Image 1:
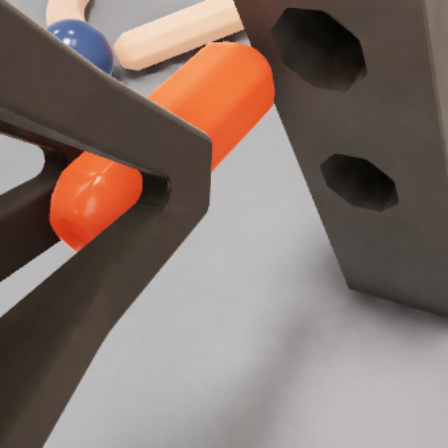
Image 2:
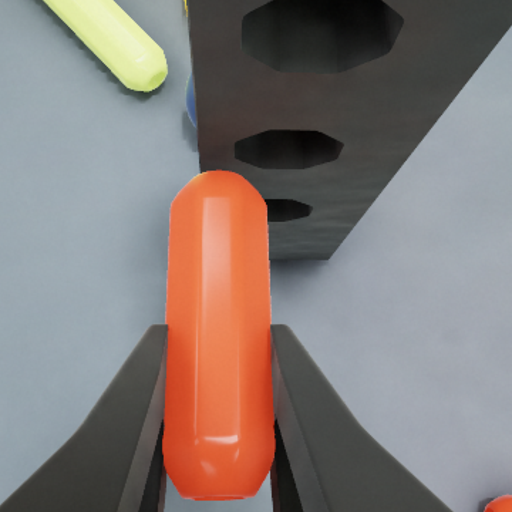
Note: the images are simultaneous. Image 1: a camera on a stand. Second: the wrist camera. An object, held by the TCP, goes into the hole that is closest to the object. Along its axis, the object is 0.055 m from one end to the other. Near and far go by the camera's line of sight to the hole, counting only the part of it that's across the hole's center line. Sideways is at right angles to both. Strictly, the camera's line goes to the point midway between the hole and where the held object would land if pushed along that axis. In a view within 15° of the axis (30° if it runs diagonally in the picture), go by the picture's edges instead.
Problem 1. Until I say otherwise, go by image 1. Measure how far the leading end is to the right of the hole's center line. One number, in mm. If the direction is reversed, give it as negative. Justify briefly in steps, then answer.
Leading end at [250, 67], hole at [318, 51]
Gap along the axis ≈ 6.9 mm
Pushed straight in, it lands at [265, 46]
Its miss has a component of 46.8 px left
Scale that way ≈ 4.81 px/mm
Offset = 46.8 / 4.81 = 9.7 mm
Answer: -9.7
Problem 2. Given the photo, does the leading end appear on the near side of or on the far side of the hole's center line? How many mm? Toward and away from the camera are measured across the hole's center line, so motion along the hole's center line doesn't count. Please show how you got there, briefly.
Image 1: leading end at [250, 67], hole at [318, 51]
Image 2: leading end at [218, 184], hole at [287, 151]
Let g be the gap along the axis, d the offset away from image 1's camera, and s the offset to the right in image 1
s ≈ -9.7 mm
In image 1 it looks 10.9 mm out along the axis: 0.77 g + 0.64 d + 0.03 s = 10.9
In image 2 it looks -13.4 mm across the axis (right is positive): -0.74 d + 0.67 s = -13.4
Solving: g = 6.8 mm, d = 9.3 mm
Answer: 9.3 mm to the far side
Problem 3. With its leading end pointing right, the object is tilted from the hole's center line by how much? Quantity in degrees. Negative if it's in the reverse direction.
7
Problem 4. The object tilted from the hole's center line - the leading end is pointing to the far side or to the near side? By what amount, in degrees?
9° to the far side
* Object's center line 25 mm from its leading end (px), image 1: [181, 134]
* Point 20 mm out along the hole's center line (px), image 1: [273, 119]
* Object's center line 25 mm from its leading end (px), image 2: [218, 309]
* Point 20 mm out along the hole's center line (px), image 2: [289, 251]
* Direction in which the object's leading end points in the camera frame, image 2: [-0.02, -0.87, 0.50]
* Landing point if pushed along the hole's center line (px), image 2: [219, 150]
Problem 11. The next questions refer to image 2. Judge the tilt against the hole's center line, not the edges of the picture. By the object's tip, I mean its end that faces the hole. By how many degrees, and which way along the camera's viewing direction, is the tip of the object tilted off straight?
11° away from the camera
